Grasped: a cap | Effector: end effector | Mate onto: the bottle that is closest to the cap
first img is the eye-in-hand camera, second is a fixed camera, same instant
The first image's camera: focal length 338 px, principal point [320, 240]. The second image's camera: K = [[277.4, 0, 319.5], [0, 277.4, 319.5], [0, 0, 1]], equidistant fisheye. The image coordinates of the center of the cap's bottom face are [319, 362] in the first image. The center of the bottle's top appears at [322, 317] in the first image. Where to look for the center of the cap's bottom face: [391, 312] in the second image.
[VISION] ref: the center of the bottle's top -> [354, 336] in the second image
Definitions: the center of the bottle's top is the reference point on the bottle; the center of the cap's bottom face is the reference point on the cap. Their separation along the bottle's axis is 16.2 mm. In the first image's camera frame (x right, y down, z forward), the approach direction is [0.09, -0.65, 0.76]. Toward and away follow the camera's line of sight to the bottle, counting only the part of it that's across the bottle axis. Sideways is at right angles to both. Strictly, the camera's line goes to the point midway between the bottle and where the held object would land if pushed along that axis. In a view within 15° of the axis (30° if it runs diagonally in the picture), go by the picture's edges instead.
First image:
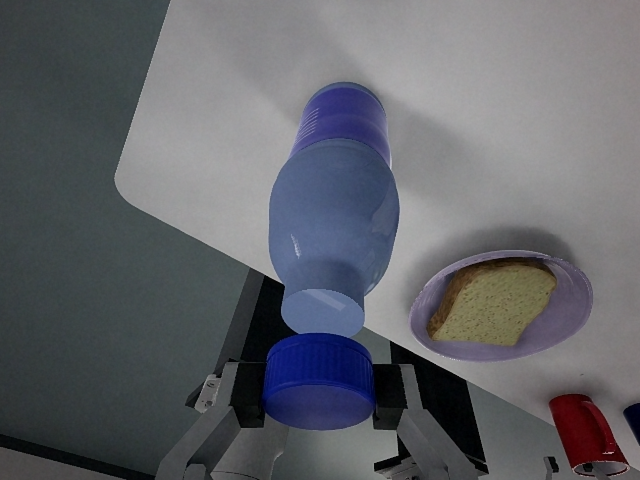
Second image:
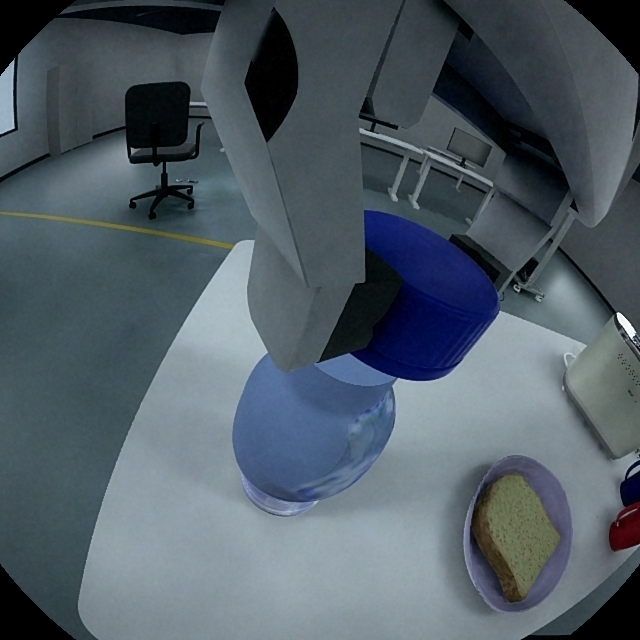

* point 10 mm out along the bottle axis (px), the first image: [320, 338]
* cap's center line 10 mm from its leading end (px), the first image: [318, 387]
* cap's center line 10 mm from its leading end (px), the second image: [410, 280]
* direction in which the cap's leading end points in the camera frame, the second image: [-0.28, 0.71, 0.65]
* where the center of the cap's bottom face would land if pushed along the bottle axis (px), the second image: [368, 353]
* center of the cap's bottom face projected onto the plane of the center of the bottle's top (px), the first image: [323, 327]
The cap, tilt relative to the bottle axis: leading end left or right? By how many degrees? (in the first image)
4 deg left
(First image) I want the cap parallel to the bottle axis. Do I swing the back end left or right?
left
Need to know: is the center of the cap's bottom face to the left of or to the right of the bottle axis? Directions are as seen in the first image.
right
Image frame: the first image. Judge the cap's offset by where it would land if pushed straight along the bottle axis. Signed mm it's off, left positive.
-1 mm
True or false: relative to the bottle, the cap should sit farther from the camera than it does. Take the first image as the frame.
False
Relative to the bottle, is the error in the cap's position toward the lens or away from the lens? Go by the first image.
Away from the lens
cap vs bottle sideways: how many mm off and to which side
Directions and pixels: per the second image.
6 mm, right
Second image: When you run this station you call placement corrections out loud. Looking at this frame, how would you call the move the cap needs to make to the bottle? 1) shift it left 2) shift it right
1
